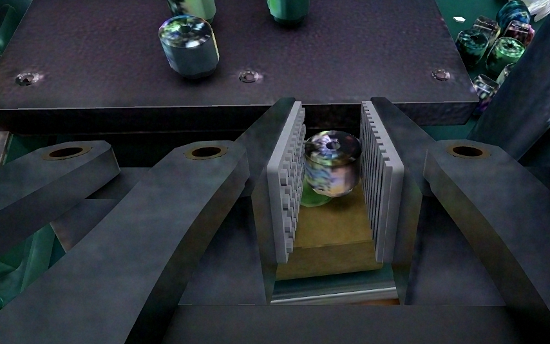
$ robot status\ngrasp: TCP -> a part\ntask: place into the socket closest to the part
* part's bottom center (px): [332, 185]
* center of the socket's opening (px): [309, 179]
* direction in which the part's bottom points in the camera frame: [0.01, 0.69, 0.73]
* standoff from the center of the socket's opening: 4.0 mm
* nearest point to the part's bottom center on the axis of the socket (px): [309, 173]
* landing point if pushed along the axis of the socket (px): [331, 191]
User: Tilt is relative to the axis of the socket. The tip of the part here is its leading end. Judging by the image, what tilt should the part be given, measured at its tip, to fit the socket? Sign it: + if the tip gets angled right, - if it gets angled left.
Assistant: -5.6°
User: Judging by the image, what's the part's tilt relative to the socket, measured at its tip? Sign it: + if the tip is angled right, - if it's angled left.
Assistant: 5.6°
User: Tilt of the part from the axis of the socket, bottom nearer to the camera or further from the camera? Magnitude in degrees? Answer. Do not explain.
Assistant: 15.3 degrees nearer
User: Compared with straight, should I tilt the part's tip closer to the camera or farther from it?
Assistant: Farther from the camera.
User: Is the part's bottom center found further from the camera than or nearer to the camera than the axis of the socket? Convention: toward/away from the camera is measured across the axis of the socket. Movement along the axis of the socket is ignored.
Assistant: nearer
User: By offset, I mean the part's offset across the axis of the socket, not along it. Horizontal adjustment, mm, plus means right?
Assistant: -8.6 mm
